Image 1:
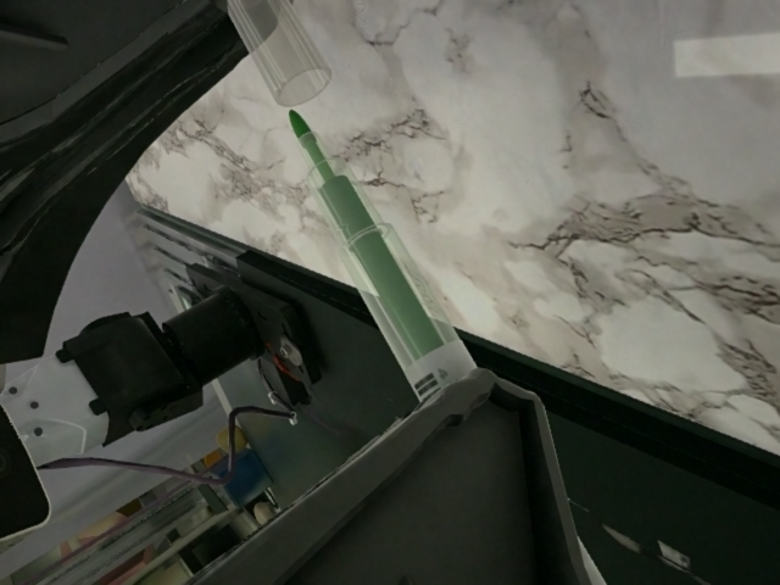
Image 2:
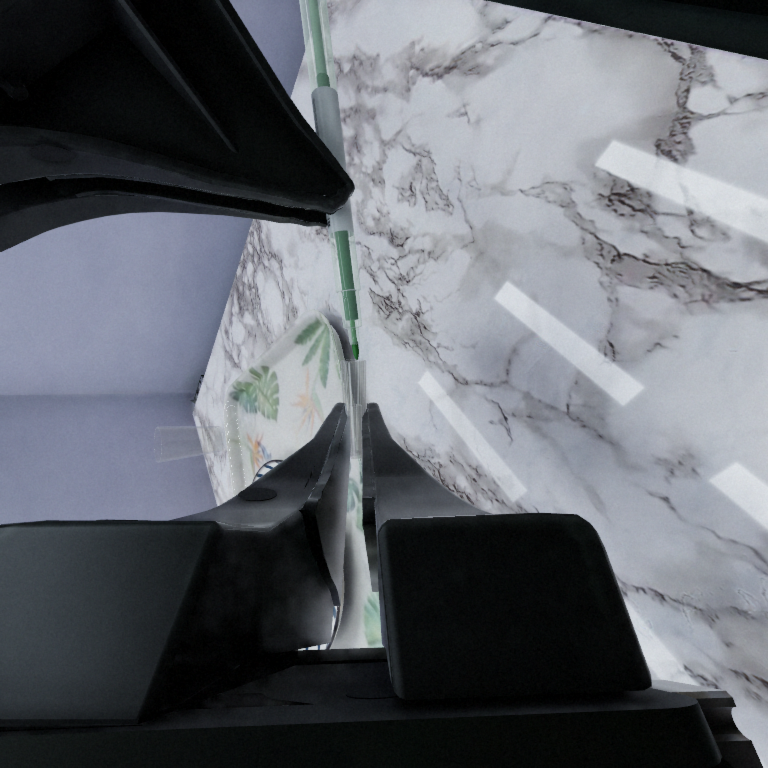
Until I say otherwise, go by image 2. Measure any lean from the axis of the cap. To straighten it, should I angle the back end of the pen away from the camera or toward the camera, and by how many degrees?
Toward the camera, 2.7 degrees
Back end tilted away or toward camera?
away
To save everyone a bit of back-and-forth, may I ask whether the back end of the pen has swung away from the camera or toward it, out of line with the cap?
Away
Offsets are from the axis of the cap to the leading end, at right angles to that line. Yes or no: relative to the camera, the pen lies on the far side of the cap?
No
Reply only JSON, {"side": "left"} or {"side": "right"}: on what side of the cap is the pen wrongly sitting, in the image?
{"side": "right"}
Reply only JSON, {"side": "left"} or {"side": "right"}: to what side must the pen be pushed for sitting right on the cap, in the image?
{"side": "left"}
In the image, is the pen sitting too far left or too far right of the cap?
Right
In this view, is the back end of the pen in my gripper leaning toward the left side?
Yes
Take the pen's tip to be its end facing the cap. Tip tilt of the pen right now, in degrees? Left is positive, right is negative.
-6.0°
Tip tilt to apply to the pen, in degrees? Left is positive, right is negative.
+6.0°
